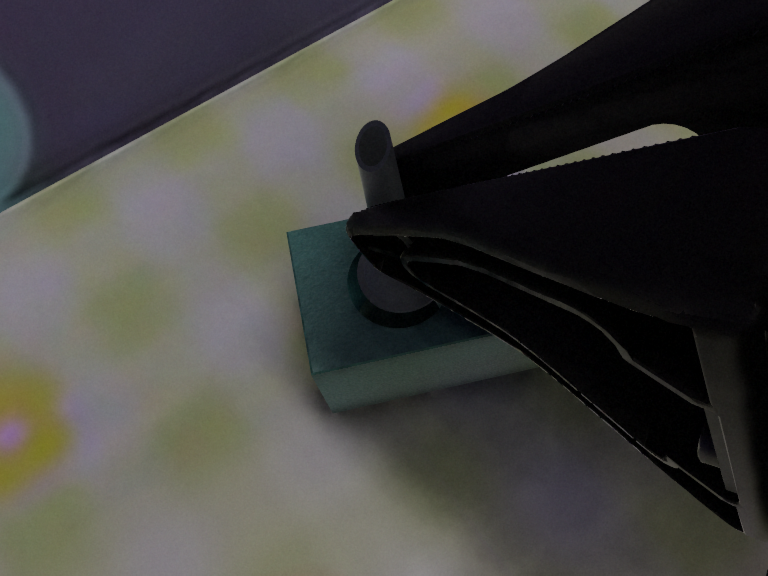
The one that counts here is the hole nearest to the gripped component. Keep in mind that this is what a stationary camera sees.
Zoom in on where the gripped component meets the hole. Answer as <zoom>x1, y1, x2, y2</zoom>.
<zoom>250, 130, 520, 400</zoom>
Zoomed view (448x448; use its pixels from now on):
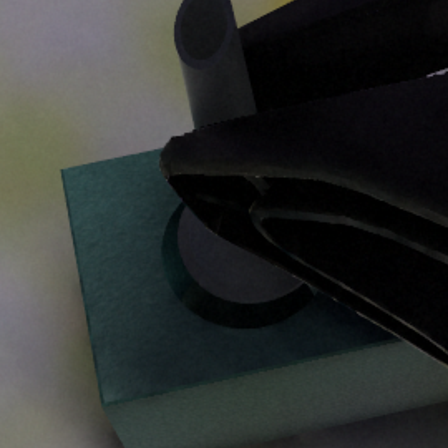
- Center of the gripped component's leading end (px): (252, 234)
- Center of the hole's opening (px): (245, 249)
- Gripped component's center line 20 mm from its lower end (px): (235, 160)
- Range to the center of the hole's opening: 14.0 cm
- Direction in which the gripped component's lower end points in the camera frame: [0.13, 0.41, 0.90]
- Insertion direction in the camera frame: [0.04, 0.39, 0.92]
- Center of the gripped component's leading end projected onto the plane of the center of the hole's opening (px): (252, 239)

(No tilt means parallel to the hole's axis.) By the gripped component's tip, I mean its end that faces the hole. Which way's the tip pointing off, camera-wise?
Toward the camera.

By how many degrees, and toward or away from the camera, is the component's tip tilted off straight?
2 degrees, toward the camera.

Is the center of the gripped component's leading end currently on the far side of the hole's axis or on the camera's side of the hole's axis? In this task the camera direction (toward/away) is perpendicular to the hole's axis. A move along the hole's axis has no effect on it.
Far side

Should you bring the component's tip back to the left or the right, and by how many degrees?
The left, 5°

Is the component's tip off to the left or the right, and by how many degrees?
The right, 5°
